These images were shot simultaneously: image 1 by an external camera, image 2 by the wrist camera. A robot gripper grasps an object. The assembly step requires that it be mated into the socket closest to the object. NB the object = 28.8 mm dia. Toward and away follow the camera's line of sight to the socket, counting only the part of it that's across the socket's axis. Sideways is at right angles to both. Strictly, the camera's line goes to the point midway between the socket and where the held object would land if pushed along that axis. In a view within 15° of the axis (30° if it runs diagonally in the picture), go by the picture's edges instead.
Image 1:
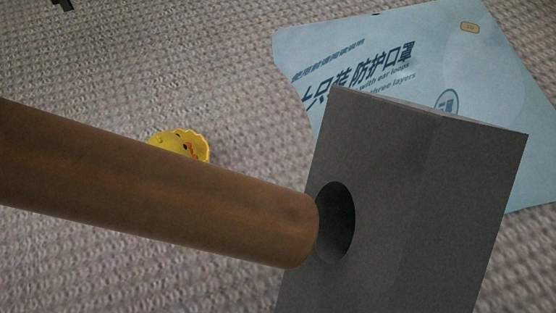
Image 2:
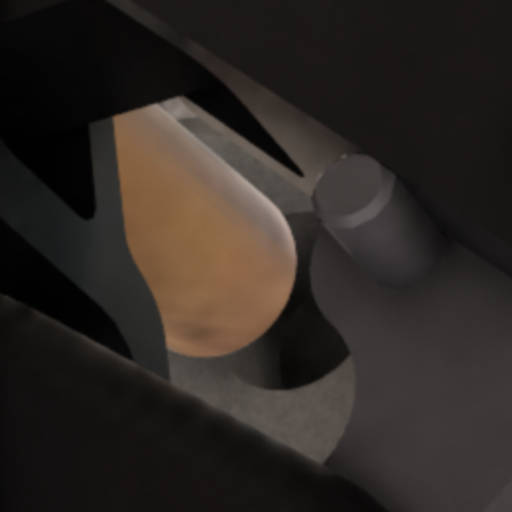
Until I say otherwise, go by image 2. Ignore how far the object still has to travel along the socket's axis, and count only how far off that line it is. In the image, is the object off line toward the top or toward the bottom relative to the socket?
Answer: Toward the bottom
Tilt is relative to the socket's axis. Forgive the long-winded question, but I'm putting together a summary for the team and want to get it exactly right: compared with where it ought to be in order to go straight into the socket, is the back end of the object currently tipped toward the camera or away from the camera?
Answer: Toward
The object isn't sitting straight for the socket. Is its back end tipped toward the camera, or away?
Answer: Toward
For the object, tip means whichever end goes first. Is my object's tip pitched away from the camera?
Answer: Yes.
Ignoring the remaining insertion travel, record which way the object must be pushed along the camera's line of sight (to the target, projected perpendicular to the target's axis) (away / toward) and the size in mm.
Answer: Toward, 3.5 mm
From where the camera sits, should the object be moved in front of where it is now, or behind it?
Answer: in front
